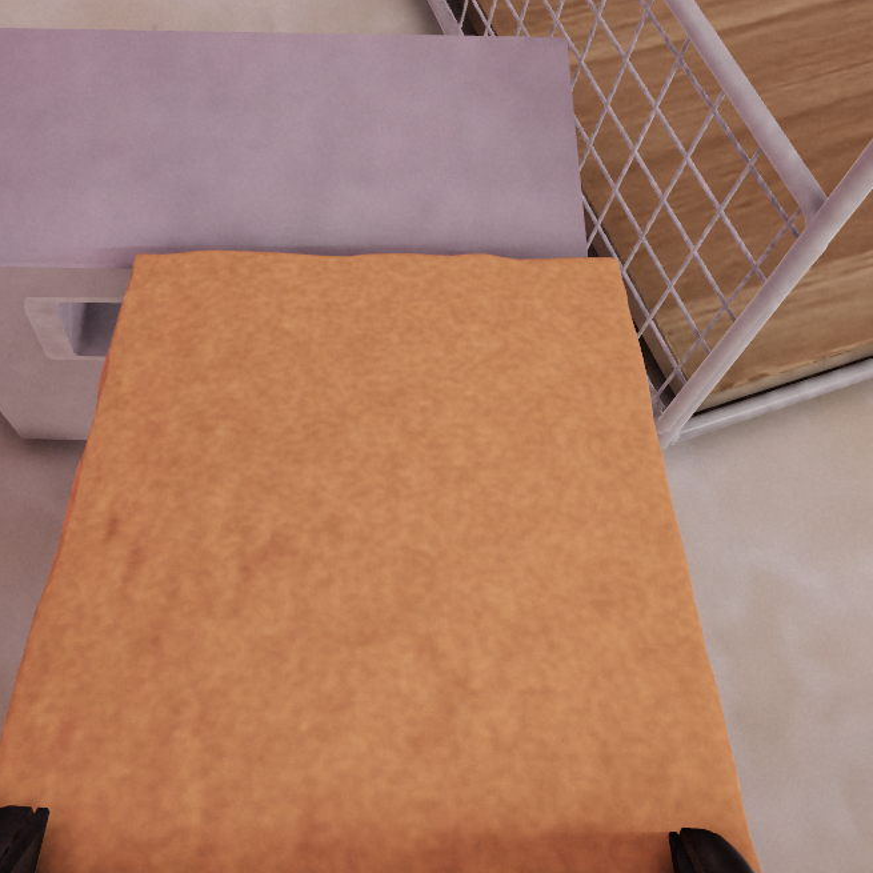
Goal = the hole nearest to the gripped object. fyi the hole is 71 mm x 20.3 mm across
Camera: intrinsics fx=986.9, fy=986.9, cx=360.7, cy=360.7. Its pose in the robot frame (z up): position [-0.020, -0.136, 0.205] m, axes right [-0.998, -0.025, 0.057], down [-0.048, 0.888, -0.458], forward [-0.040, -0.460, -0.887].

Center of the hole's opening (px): [263, 333]
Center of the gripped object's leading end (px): [368, 296]
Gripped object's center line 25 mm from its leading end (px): [363, 432]
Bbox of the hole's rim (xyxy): [46, 299, 471, 364]
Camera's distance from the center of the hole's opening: 17.3 cm
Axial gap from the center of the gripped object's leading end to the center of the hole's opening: 9 mm
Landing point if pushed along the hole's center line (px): [369, 242]
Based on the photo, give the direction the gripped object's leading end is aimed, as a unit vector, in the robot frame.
[-0.02, -0.96, -0.26]
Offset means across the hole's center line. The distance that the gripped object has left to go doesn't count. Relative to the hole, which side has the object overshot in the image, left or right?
Right
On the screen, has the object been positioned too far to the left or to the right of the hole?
It has been positioned too far to the right.
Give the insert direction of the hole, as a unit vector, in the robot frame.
[0.00, -1.00, 0.00]
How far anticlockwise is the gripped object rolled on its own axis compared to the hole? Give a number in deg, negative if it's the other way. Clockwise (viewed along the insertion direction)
0
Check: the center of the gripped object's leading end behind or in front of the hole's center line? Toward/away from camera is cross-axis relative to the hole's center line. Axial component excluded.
In front
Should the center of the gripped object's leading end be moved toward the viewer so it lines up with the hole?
No
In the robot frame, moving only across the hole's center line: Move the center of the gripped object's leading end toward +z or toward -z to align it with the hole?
-z
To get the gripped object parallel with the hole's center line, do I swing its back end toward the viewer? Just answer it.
No
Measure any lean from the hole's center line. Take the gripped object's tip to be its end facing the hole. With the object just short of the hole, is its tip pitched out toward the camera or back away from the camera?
Back away from the camera
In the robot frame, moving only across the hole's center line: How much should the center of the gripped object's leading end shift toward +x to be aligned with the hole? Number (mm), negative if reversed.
17
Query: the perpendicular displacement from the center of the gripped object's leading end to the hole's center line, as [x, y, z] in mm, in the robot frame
[16.6, 0.0, -29.7]
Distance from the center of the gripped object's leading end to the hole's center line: 34 mm
